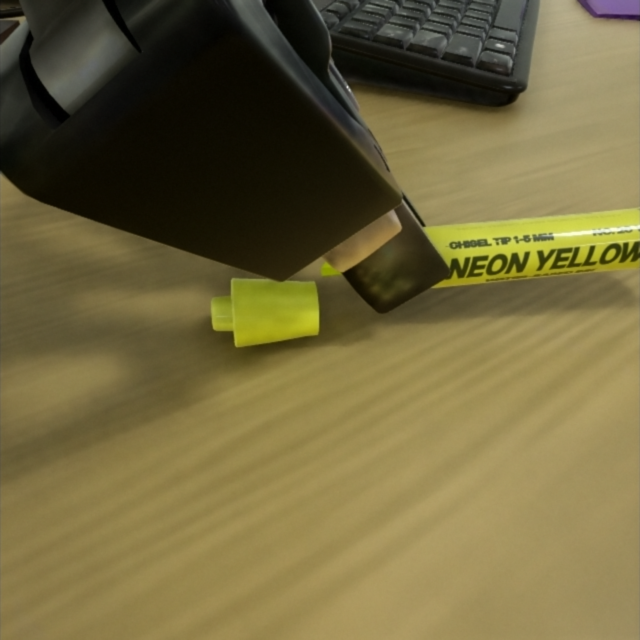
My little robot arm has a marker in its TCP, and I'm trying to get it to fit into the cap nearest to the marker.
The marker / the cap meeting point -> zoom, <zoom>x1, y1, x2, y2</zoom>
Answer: <zoom>210, 180, 440, 410</zoom>
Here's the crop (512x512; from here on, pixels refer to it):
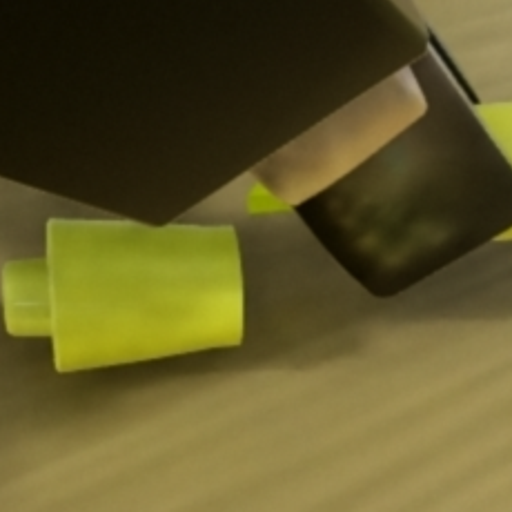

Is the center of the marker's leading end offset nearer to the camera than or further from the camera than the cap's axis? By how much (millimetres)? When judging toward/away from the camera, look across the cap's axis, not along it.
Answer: Unclear from this view: probably between 9.0 mm nearer and 2.0 mm further. I'd look again from closer, or from another side.

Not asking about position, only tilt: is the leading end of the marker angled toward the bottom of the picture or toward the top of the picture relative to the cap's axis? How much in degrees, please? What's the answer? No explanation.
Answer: down, 2.4°

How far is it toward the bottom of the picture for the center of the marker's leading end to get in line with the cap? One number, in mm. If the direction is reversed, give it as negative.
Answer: +10.5
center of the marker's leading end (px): x=246, y=199
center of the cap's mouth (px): x=234, y=285
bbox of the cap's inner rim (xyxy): [228, 233, 241, 337]
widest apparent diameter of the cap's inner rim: 105 px
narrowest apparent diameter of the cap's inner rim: 12 px
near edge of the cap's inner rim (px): x=241, y=287
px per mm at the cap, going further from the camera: 1.0
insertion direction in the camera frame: [-0.99, 0.06, -0.12]
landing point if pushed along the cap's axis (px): x=232, y=199
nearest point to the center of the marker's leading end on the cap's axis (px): x=248, y=284
